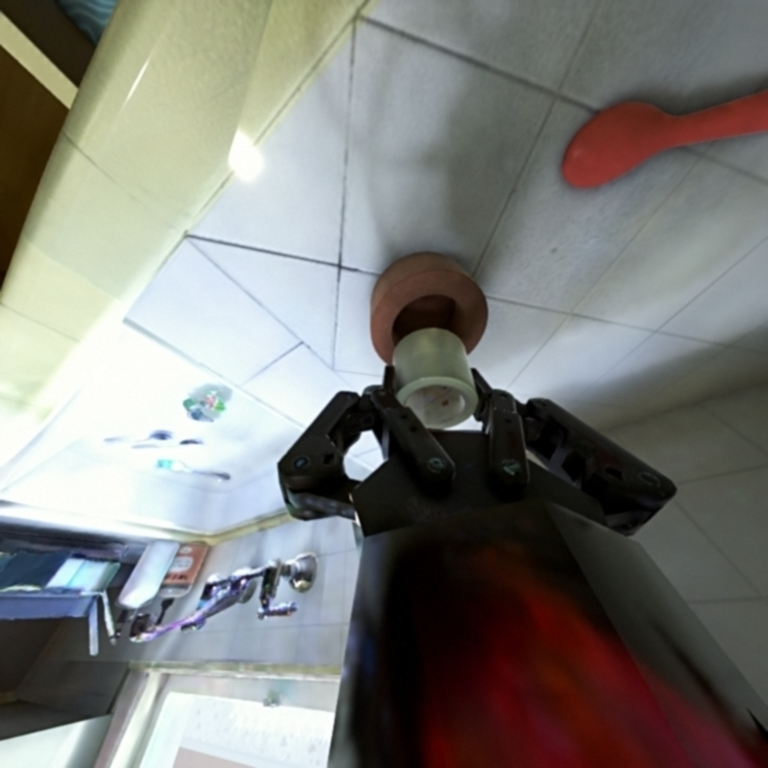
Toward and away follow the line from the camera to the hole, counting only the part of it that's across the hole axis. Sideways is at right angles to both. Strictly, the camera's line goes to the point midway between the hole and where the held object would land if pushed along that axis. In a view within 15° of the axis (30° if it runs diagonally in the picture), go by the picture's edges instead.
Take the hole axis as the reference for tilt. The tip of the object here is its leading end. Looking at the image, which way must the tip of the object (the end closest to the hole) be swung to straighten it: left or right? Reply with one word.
left
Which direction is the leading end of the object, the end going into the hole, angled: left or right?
right
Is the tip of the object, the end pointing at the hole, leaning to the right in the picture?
Yes
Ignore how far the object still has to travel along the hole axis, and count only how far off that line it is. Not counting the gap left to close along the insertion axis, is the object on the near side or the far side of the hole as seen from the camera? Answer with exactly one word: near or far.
far
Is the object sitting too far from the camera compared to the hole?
Yes
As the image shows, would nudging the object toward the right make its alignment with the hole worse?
No
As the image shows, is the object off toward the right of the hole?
No
